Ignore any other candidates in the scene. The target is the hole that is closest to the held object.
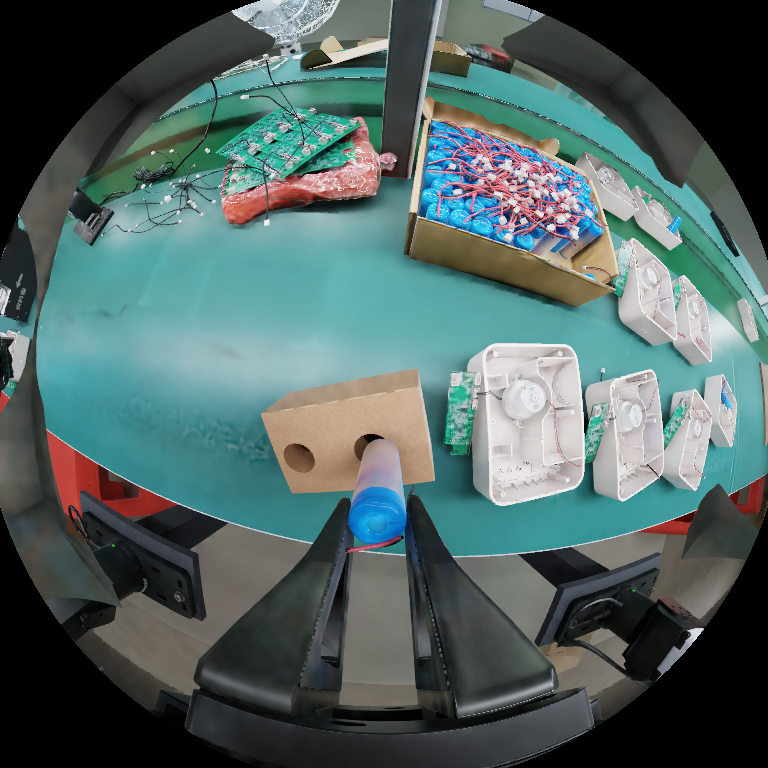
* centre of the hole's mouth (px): (372, 450)
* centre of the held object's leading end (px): (381, 454)
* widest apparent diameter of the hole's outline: 37 px
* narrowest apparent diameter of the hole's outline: 32 px
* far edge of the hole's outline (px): (368, 465)
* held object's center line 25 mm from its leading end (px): (380, 473)
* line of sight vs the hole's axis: 30.7 deg
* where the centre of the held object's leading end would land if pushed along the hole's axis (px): (382, 451)

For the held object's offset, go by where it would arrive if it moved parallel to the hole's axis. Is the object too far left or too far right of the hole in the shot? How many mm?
Right, 5.2 mm

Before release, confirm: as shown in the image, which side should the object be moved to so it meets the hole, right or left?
Left

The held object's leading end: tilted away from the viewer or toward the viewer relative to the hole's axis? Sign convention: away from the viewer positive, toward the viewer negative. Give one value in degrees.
11.9

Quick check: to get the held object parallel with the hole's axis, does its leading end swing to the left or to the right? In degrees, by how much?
2.7 deg right

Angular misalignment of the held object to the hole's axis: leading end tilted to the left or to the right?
left
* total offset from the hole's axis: 5.2 mm
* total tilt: 12.2 deg
